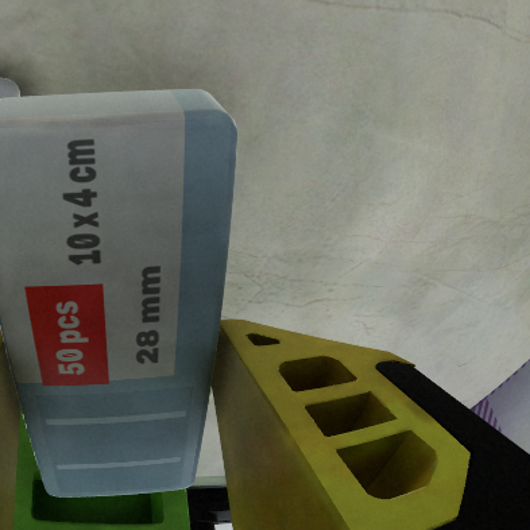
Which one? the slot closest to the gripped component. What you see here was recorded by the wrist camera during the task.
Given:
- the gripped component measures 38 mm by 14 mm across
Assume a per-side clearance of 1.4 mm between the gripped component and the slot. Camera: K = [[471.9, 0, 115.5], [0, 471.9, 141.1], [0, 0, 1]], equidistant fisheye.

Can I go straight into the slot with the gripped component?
Not yet. Swing the gripped component's rear end 15° right and 13° down in the image, pivoting on its leading end. Shift the gripped component 1 mm down in the image. Then slide it straight in.
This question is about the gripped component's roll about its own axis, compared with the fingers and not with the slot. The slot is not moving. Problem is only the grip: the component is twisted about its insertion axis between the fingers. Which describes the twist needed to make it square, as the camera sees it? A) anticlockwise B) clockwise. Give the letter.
B
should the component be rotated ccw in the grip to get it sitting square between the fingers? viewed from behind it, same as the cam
no
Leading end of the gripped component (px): (119, 475)
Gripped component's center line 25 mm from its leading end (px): (116, 425)
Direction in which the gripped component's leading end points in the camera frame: [0.03, 0.94, 0.35]
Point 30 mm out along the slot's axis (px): (123, 474)
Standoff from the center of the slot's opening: 25 mm
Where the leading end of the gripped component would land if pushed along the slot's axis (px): (99, 495)
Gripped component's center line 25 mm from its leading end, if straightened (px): (146, 446)
